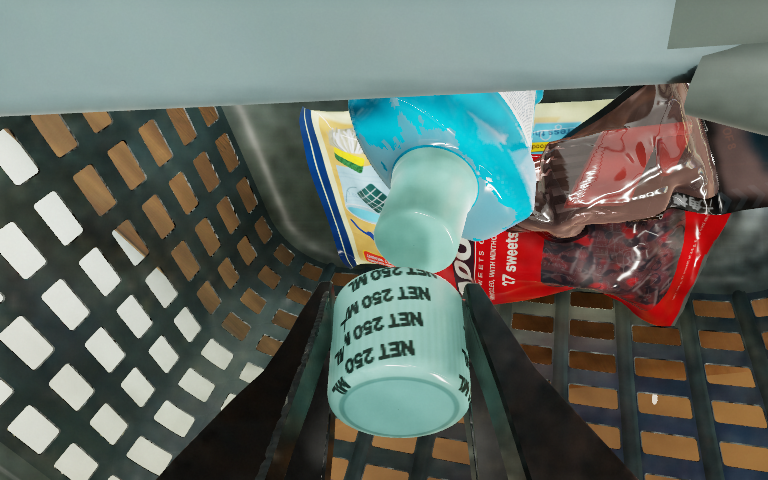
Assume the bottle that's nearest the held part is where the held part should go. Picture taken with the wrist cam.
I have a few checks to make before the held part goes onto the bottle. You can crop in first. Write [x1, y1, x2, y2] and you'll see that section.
[260, 170, 570, 480]
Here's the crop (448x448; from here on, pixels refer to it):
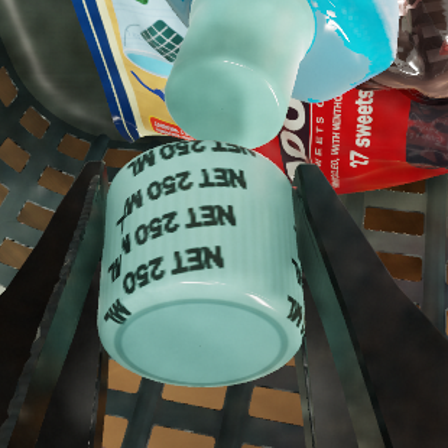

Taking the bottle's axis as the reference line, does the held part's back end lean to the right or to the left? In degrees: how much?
14 degrees right

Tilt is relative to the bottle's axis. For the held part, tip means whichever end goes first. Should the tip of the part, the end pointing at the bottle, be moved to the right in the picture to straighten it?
Yes

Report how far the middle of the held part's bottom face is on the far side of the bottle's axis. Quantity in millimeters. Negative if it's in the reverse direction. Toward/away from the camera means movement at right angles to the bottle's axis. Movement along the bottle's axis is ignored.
4.7

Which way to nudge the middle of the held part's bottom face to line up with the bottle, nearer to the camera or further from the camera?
nearer

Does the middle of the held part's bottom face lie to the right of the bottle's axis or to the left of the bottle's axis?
right

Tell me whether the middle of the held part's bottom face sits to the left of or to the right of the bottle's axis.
right

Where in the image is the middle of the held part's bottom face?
(200, 199)

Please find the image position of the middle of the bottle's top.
(222, 109)

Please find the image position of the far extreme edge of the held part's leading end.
(183, 252)

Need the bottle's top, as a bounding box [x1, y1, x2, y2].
[162, 60, 283, 153]

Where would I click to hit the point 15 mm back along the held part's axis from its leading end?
(200, 270)

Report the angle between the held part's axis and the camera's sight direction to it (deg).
51

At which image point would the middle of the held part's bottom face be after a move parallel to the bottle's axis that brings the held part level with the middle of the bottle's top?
(223, 127)

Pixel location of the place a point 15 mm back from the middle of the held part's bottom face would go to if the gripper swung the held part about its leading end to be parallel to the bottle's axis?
(178, 267)

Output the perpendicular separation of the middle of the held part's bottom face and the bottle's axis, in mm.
4.9
